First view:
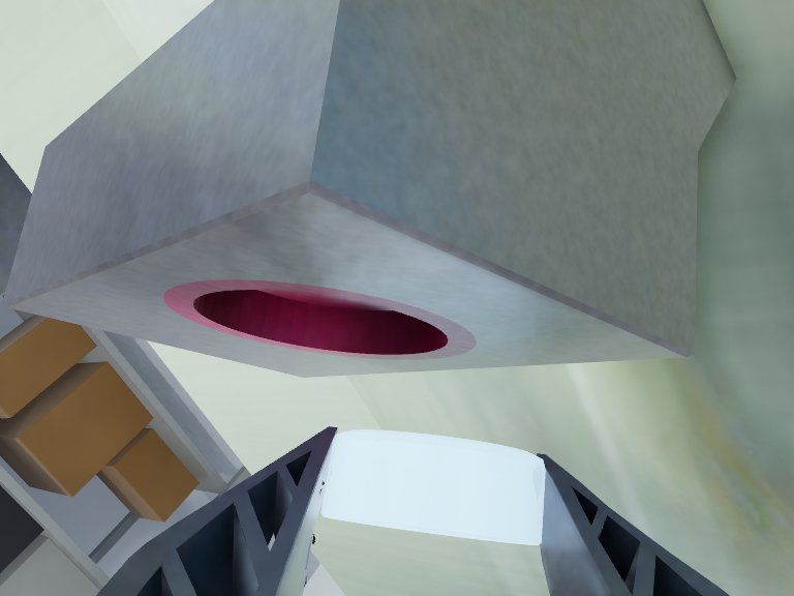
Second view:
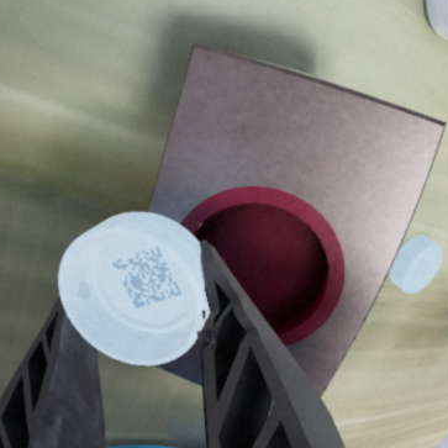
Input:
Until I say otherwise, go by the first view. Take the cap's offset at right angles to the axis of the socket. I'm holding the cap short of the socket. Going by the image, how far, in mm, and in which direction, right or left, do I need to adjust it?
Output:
19 mm, left
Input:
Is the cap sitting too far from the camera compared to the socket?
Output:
Yes
